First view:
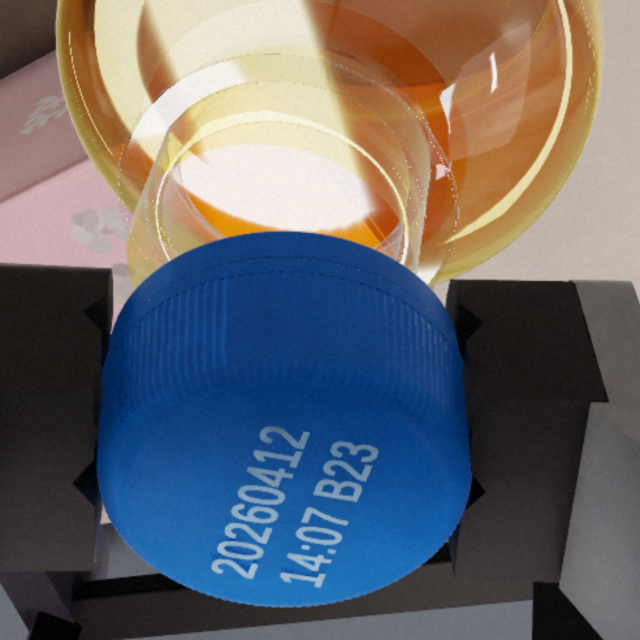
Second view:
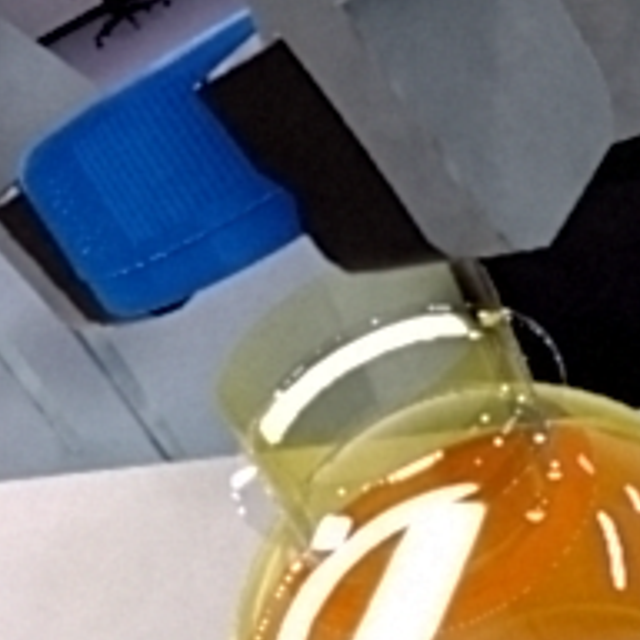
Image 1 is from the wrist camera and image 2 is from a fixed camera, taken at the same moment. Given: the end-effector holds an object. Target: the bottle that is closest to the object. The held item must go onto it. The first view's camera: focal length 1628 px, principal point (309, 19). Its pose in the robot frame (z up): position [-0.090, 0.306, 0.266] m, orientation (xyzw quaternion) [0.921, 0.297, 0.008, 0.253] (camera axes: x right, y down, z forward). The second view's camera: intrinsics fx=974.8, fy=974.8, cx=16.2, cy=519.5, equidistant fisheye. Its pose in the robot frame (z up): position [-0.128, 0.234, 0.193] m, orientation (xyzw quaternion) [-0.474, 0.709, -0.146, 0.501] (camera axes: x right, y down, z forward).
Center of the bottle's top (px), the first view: (280, 227)
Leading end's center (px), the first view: (284, 358)
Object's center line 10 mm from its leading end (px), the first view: (283, 455)
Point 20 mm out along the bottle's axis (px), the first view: (242, 375)
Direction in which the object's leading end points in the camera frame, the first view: [-0.01, -0.56, 0.83]
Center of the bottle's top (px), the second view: (377, 389)
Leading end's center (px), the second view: (257, 221)
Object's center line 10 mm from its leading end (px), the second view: (189, 114)
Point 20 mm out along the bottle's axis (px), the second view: (270, 192)
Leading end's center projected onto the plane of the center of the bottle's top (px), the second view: (350, 387)
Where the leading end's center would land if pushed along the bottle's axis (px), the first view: (313, 229)
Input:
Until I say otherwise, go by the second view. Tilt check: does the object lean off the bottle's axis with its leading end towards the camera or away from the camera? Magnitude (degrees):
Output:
10° towards
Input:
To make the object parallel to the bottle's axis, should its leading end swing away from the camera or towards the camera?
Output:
Away
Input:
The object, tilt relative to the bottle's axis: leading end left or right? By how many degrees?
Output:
1° right
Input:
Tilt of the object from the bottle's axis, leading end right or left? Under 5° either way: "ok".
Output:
ok
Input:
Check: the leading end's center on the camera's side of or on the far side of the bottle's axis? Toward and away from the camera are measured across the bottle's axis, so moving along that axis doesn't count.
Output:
Far side
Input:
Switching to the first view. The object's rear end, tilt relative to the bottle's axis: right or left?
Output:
Right
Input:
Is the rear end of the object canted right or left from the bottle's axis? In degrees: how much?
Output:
9° right
